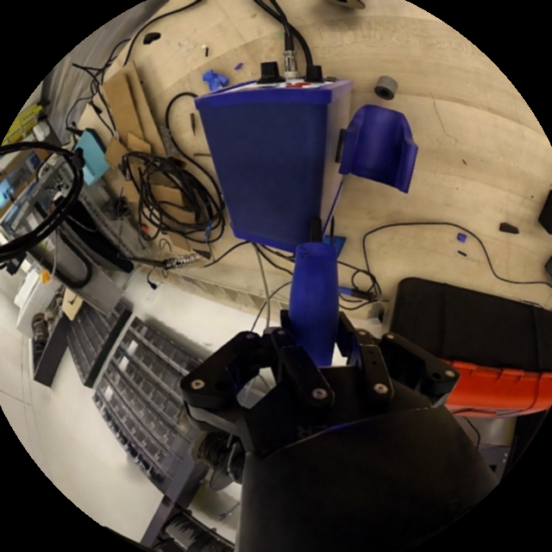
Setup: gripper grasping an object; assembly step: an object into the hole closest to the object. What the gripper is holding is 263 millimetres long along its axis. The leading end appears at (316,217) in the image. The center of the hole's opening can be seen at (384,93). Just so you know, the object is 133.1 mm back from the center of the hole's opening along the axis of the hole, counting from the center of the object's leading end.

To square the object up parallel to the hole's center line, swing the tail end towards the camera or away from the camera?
away

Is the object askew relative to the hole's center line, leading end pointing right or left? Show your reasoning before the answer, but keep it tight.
Leading end at (316,217)
50 mm back along its center line: (314,281)
If it were straight, that would be at (289,273)
The difference has a component of 25.7 px right
At about 1.28 px/mm, that's 25.7 / 1.28 = 20.1 mm
Its tail end leans asin(20.1 / 50) = 24° that way, so its leading end points left
=> left

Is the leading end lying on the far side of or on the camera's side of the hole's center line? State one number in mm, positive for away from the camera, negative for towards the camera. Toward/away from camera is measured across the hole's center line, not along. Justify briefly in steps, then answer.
Leading end at (316,217), hole at (384,93)
Gap along the axis ≈ 133.1 mm
Pushed straight in, it lands at (374,92)
Its miss has a component of 3.5 px away from the camera
Scale that way ≈ 0.63 px/mm
Offset = 3.5 / 0.63 = 5.6 mm
=> +5.6

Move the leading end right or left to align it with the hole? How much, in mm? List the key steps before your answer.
Leading end at (316,217), hole at (384,93)
Gap along the axis ≈ 133.1 mm
Pushed straight in, it lands at (374,92)
Its miss has a component of 8.8 px left
Scale that way ≈ 1.16 px/mm
Offset = 8.8 / 1.16 = 7.6 mm
=> 7.6 mm right

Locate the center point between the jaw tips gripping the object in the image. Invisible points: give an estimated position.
(311,321)

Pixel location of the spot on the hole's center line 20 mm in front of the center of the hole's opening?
(377,107)

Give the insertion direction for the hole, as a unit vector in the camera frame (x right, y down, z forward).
[0.41, -0.86, -0.29]

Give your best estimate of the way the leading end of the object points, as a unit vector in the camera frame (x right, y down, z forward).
[0.06, -0.99, 0.08]

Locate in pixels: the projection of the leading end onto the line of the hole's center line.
(325,221)

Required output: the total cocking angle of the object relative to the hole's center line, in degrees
31

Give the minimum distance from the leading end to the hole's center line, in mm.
9.4
